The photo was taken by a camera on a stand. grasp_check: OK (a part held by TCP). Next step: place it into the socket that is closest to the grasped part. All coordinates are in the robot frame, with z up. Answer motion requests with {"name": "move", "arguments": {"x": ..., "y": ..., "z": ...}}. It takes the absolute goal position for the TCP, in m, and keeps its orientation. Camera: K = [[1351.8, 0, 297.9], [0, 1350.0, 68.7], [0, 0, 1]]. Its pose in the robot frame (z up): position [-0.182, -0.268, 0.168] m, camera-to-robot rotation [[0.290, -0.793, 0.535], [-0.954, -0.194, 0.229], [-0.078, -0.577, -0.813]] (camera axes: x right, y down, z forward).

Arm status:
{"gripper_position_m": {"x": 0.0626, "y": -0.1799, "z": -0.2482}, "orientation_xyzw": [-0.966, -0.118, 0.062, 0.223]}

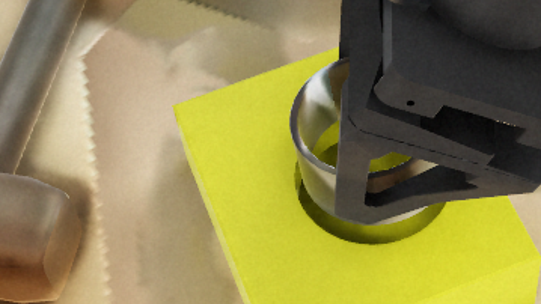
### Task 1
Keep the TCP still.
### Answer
{"name": "move", "arguments": {"x": 0.0626, "y": -0.1799, "z": -0.2482}}
